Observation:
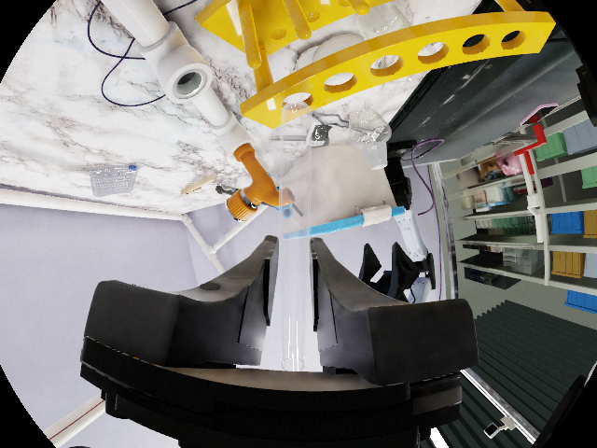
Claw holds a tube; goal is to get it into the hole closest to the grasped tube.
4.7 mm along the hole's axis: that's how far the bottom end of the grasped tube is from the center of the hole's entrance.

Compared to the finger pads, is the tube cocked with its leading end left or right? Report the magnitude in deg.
0°
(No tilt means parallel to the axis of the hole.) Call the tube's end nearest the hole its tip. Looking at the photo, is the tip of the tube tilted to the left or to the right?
To the right.
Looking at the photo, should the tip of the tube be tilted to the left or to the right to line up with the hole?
To the left.
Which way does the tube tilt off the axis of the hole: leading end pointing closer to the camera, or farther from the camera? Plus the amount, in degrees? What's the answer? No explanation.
12° closer
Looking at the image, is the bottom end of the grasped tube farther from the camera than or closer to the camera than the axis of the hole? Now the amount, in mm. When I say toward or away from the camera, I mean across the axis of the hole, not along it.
9.1 mm closer
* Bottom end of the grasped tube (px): (296, 101)
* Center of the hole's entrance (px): (297, 102)
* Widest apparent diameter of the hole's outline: 33 px
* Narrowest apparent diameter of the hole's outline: 17 px
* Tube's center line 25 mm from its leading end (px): (296, 138)
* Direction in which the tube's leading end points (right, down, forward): [0.02, -0.98, -0.19]
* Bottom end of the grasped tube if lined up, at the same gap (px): (299, 107)
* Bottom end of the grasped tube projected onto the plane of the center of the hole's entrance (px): (295, 95)
